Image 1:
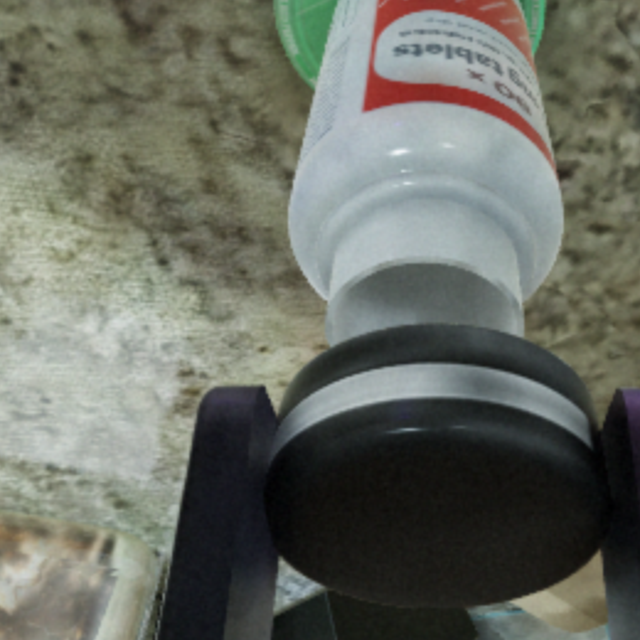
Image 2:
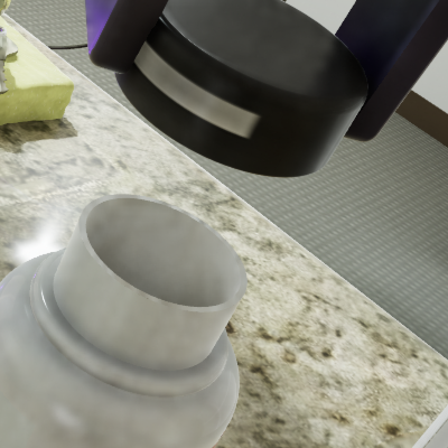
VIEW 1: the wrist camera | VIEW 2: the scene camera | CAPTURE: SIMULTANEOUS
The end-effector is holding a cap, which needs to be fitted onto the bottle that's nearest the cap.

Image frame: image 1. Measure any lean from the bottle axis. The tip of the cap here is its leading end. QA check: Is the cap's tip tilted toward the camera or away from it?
The tip is tilted 2.5° toward the camera.

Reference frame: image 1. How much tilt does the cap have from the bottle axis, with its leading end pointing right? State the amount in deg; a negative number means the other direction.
1.0

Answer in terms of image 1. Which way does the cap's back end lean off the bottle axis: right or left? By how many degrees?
left, 1.0 degrees

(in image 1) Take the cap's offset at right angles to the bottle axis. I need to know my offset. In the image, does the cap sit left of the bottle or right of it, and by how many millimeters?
Right of it, 1.9 mm

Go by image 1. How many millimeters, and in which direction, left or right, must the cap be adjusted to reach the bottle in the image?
1.9 mm, left

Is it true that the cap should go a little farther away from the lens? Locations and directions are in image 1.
Yes

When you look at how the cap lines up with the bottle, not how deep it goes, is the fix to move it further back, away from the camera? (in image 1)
Yes
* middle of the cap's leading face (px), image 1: [437, 424]
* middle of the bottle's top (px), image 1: [424, 330]
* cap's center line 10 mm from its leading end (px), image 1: [437, 499]
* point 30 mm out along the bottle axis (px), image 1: [423, 507]
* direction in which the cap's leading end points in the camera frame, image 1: [0.00, -0.61, 0.79]
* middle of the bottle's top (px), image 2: [164, 249]
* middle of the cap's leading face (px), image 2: [222, 105]
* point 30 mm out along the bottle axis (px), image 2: [238, 104]
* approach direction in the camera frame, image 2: [-0.36, 0.76, 0.54]
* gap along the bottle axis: 24.7 mm
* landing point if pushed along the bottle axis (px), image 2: [166, 218]
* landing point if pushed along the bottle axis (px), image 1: [437, 285]
